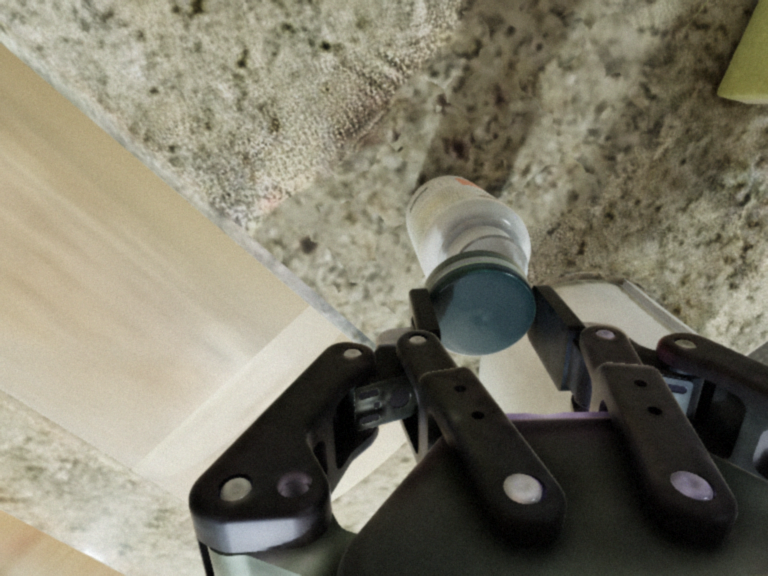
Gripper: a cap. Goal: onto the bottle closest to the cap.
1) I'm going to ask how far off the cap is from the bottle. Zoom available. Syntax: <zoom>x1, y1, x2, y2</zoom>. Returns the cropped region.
<zoom>350, 160, 590, 400</zoom>
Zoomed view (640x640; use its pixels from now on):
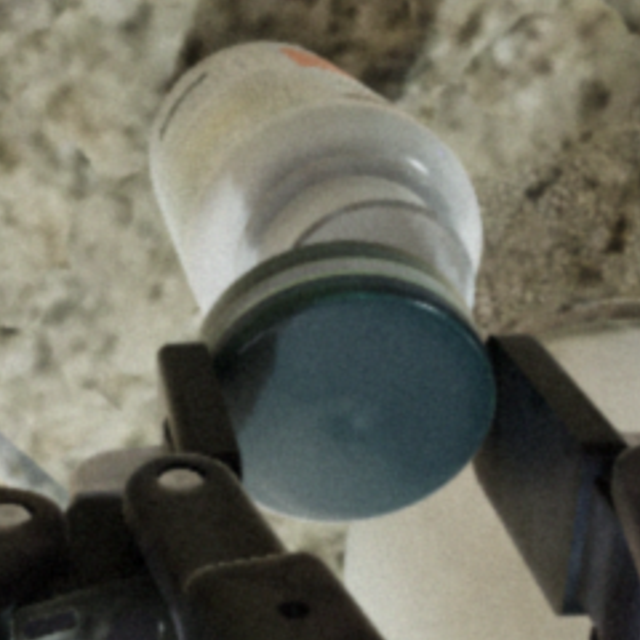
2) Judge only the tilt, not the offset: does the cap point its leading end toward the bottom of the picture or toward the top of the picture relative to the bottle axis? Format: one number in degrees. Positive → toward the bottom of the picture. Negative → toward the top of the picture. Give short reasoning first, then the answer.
Leading end at (332, 361)
10 mm back along its center line: (342, 402)
If it were straight, that would be at (349, 389)
The difference has a component of 14.0 px toward the bottom of the picture
At about 6.73 px/mm, that's 14.0 / 6.73 = 2.1 mm
Its back end leans asin(2.1 / 10) = 12° that way, so its leading end points toward the top of the picture
=> -12
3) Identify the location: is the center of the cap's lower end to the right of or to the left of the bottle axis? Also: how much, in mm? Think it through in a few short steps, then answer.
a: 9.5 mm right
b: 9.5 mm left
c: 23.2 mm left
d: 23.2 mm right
Leading end at (332, 361), bottle at (373, 298)
Gap along the axis ≈ 14.5 mm
Pushed straight on, it lands at (310, 324)
Its miss has a component of 60.8 px to the left
Scale that way ≈ 6.42 px/mm
Offset = 60.8 / 6.42 = 9.5 mm
=> b
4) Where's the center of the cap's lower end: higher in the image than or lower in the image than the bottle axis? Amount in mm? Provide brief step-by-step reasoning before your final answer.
Leading end at (332, 361), bottle at (373, 298)
Gap along the axis ≈ 14.5 mm
Pushed straight on, it lands at (310, 324)
Its miss has a component of 25.3 px toward the bottom of the picture
Scale that way ≈ 6.1 px/mm
Offset = 25.3 / 6.1 = 4.1 mm
=> lower, 4.1 mm
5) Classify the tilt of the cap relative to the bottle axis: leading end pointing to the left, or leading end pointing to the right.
right
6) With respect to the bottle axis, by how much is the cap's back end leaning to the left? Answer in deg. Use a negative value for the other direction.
4
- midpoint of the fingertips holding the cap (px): (335, 400)
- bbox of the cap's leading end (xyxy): [192, 238, 475, 468]
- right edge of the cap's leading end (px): (473, 364)
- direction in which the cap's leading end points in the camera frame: [0.02, -0.55, 0.83]
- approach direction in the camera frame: [-0.05, -0.37, 0.93]
